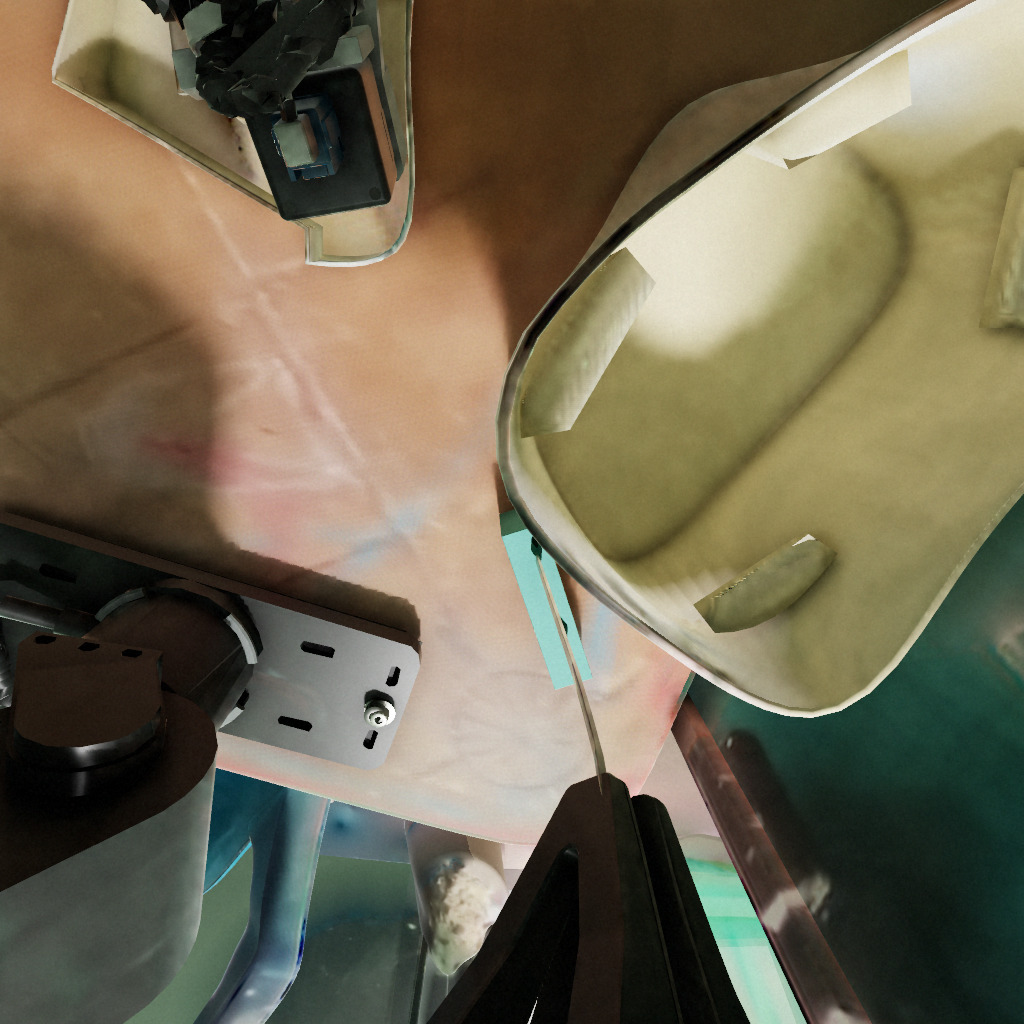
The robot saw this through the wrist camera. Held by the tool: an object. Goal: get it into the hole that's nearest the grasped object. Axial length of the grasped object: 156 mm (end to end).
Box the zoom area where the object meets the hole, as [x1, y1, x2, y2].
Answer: [470, 500, 570, 600]
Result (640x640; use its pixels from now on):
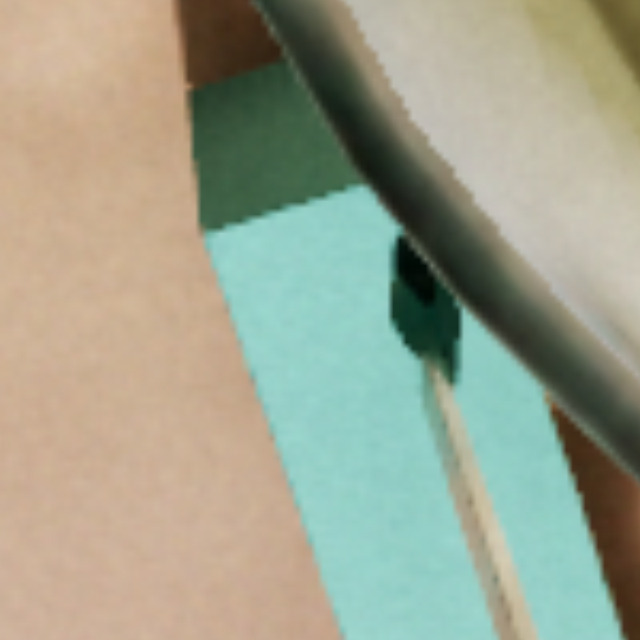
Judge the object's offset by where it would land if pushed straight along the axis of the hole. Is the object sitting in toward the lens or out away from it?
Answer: out
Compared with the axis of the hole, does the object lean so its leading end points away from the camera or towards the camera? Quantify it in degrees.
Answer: Away, 1 deg
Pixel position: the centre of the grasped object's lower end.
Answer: (435, 391)
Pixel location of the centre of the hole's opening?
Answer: (425, 313)
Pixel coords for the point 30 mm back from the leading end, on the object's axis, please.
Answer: (487, 571)
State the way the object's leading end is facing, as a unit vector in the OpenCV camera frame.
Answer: [-0.06, -0.26, 0.96]
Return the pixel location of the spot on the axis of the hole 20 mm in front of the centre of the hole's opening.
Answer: (454, 430)
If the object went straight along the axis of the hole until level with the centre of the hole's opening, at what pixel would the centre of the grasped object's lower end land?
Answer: (434, 385)
